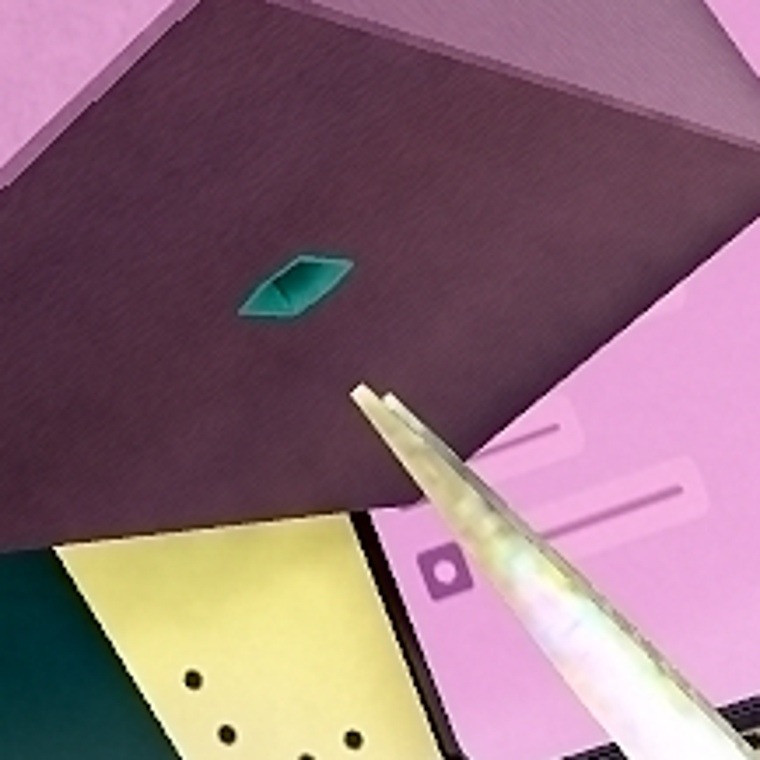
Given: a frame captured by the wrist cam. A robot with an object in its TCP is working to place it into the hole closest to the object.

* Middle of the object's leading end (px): (371, 392)
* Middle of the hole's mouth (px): (297, 287)
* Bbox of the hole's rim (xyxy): [245, 260, 347, 312]
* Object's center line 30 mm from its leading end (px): (621, 676)
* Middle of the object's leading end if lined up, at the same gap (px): (388, 410)
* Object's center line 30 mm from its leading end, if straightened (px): (596, 697)
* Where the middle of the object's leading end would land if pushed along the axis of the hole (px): (275, 264)

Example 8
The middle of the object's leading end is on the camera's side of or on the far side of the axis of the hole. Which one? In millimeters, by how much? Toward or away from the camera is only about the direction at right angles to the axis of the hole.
Camera's side, 6 mm

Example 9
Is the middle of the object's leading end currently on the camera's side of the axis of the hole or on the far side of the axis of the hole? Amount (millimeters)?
Camera's side, 6 mm

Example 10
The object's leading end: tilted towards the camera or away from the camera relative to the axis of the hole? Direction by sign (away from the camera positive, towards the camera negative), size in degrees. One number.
2

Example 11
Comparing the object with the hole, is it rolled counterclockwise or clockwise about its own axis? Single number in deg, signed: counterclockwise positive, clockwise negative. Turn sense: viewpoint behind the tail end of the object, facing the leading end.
-12

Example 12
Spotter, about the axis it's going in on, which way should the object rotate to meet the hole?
Counterclockwise

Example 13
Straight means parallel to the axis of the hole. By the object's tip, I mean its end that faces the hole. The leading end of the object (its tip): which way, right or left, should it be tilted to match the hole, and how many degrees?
Right, 5°

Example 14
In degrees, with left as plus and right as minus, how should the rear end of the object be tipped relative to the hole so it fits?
+5°
